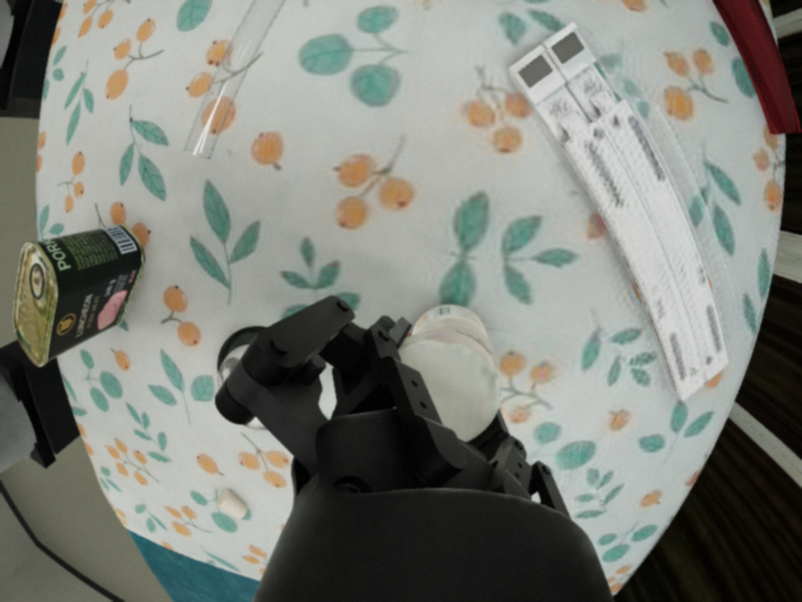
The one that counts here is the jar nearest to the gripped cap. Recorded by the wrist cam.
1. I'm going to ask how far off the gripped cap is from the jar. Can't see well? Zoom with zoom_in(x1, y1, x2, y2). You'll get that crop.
zoom_in(360, 260, 570, 470)
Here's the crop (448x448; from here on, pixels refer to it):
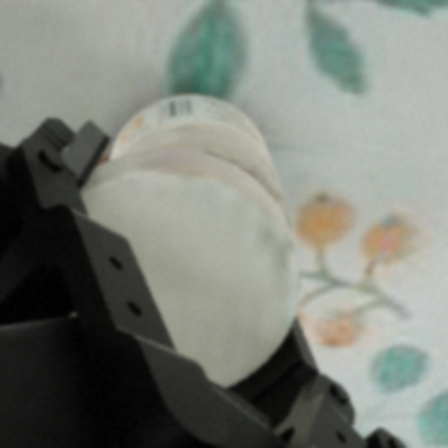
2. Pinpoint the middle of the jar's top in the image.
x=197, y=242
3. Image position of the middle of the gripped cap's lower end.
x=165, y=267
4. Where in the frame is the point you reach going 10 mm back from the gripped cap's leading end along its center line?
x=166, y=291
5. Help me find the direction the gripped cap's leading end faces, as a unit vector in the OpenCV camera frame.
[0.09, -0.28, 0.96]
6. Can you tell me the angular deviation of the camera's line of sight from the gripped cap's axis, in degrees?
29°
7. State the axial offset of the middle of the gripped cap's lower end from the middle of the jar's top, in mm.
27 mm
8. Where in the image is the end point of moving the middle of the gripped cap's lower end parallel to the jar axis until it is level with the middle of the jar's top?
x=164, y=213
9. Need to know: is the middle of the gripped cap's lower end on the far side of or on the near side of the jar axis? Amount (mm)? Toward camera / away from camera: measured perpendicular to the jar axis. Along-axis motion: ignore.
near side, 9 mm
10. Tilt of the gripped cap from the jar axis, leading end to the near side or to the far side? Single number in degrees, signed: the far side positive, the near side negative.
0
